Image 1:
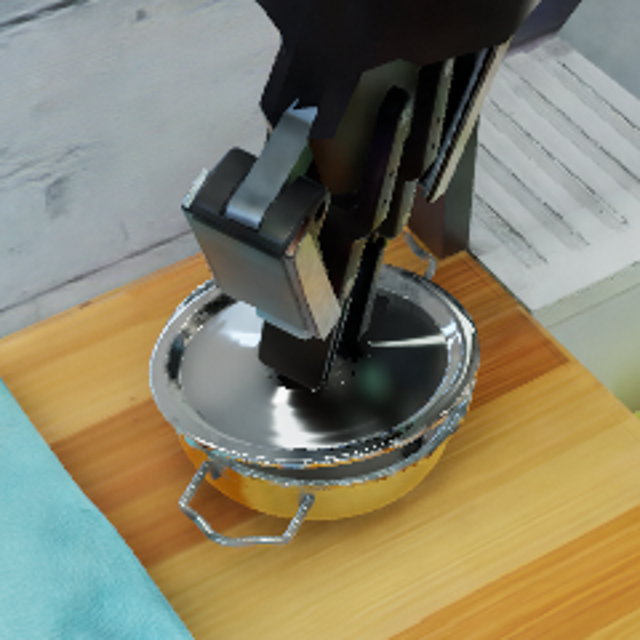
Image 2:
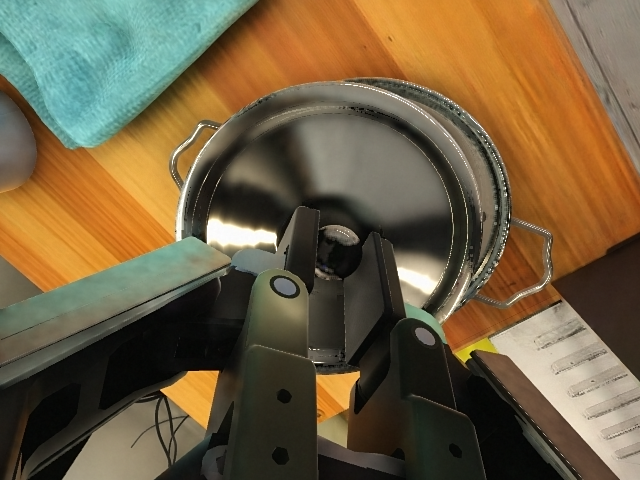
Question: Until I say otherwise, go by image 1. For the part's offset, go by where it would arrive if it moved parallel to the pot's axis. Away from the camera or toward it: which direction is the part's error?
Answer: Toward the camera.
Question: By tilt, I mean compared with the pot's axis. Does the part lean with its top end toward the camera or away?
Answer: away
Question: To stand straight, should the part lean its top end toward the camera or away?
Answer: toward
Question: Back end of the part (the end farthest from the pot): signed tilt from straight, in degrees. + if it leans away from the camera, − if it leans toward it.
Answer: 8°
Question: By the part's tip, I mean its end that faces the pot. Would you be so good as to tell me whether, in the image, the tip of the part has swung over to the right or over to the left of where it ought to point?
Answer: It has swung 7° over to the right.
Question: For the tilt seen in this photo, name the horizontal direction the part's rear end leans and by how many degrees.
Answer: Left, 7°
